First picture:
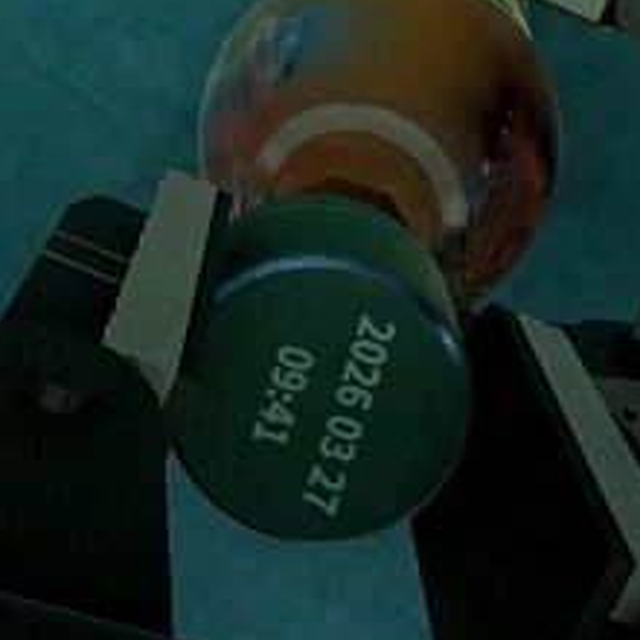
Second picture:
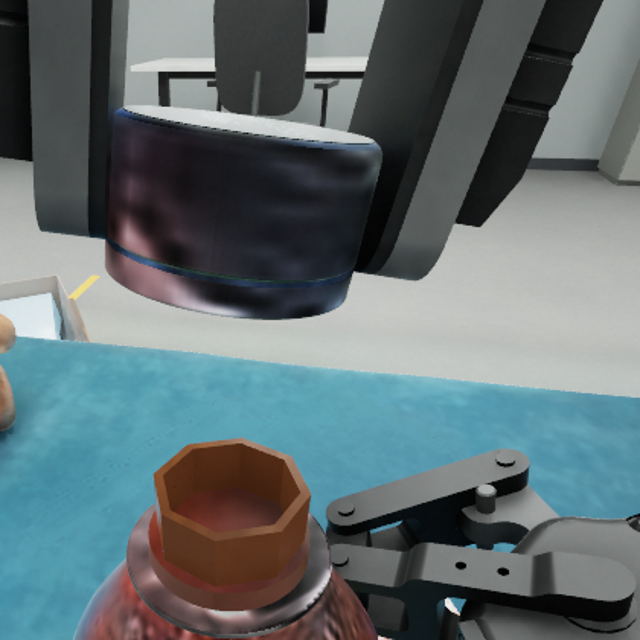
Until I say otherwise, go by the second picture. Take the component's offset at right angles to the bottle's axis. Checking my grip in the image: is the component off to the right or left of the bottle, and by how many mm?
Left, 1 mm
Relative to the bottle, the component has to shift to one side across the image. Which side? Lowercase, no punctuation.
right
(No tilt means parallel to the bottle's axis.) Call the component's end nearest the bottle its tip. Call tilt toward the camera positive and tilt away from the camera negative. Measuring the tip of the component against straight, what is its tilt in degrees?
+4°
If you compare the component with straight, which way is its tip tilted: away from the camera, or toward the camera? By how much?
Toward the camera, 4 degrees
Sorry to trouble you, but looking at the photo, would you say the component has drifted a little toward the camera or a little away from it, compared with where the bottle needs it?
away
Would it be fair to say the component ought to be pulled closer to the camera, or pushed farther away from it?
pulled
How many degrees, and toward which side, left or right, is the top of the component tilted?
7 degrees, right
